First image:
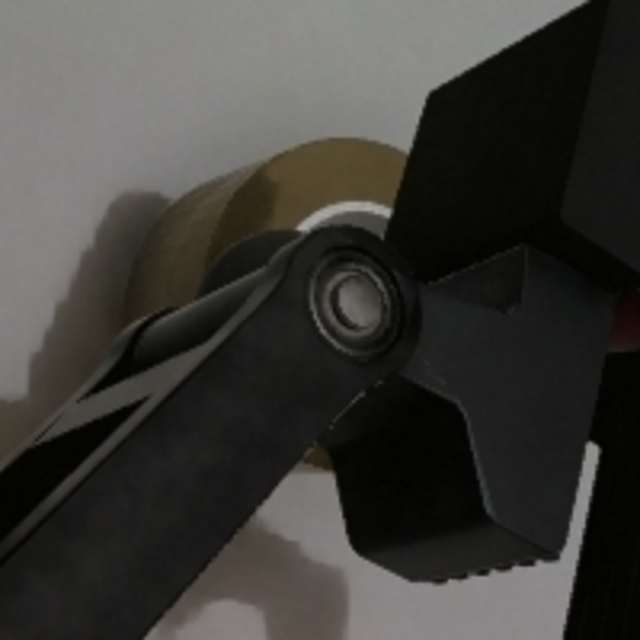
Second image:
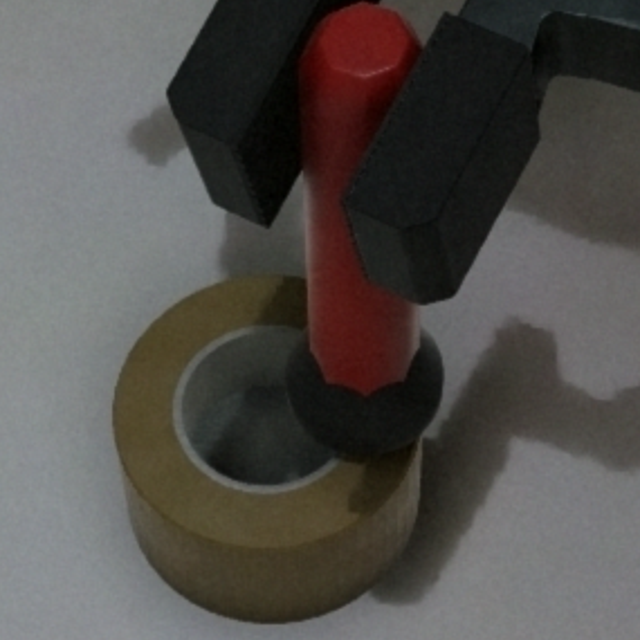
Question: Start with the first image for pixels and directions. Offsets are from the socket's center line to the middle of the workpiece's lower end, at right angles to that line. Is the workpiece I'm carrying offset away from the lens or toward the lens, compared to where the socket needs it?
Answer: It's offset toward the lens.
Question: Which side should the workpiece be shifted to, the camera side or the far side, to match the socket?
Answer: The far side, 10.1 mm.
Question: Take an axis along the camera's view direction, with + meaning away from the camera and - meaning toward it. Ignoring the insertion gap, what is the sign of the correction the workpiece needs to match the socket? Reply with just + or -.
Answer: +
